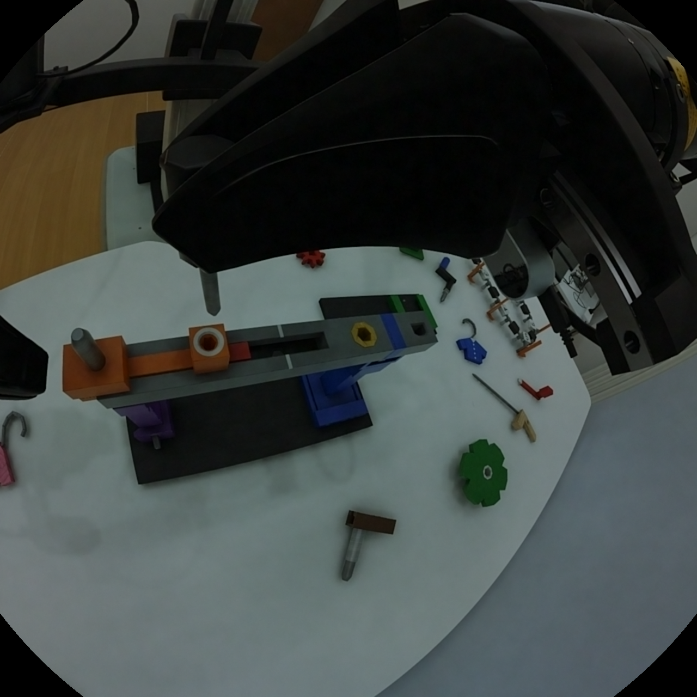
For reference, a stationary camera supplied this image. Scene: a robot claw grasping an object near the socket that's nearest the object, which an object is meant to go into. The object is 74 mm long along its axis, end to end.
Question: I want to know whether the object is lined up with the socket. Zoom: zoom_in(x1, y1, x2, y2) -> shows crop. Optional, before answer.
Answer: zoom_in(150, 250, 270, 370)
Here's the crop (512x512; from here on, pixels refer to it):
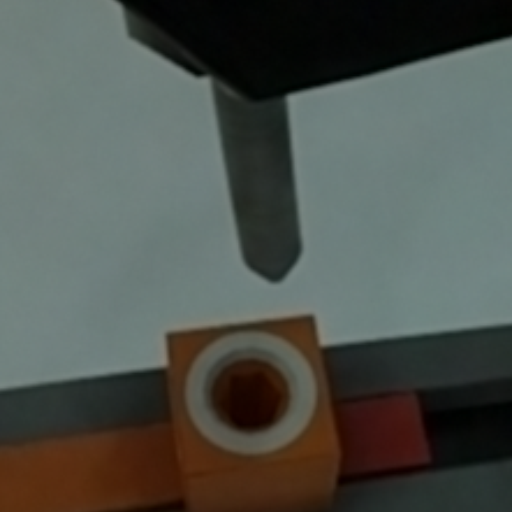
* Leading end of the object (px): (275, 275)
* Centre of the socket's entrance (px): (251, 391)
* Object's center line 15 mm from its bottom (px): (262, 188)
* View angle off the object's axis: 30°
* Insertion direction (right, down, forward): [-0.42, 0.42, 0.81]
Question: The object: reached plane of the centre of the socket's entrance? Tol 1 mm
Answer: No
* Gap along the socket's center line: 24.6 mm
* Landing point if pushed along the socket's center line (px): (267, 389)
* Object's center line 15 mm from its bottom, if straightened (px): (284, 185)
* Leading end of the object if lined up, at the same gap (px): (256, 277)
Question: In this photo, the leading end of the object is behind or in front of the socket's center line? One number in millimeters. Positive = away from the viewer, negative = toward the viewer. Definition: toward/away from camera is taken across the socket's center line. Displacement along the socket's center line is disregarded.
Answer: 0.3
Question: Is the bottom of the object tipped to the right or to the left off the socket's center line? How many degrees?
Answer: Right, 7°
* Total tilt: 8°
